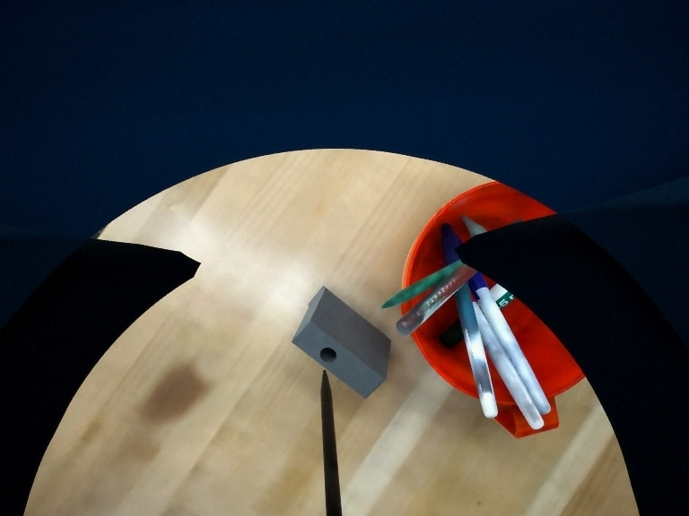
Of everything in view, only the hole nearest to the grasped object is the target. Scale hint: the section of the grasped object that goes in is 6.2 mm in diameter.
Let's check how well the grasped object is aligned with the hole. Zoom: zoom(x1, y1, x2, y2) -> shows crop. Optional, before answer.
zoom(290, 320, 390, 420)
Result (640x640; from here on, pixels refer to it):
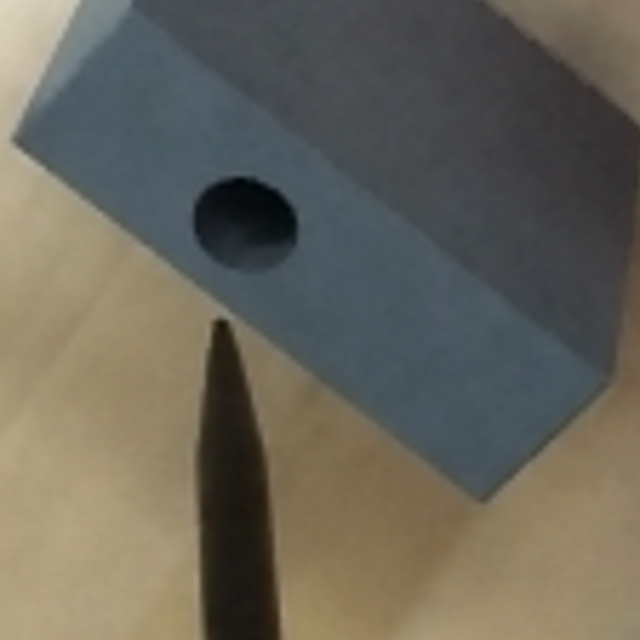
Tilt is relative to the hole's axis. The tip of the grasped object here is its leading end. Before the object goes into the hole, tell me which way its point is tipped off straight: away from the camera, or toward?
Away
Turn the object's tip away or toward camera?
toward
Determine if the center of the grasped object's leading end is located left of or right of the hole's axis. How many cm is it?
Right, 0.10 cm
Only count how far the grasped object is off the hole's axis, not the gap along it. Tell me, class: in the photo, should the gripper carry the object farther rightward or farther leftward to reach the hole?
It should carry it farther leftward.
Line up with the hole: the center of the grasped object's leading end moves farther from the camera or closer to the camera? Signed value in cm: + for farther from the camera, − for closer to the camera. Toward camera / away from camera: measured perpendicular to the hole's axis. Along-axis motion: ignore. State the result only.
0.34
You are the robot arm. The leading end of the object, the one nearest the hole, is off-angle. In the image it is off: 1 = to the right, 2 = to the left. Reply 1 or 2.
2
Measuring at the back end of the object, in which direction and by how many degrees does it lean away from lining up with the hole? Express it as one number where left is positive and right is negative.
-13°
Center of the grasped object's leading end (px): [221, 325]
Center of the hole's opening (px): [245, 225]
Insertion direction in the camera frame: [0.16, -0.35, 0.92]
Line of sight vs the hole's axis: 34°
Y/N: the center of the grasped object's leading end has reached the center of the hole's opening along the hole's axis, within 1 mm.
No
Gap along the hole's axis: 2.13 cm
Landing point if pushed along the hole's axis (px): [264, 200]
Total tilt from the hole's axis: 13°
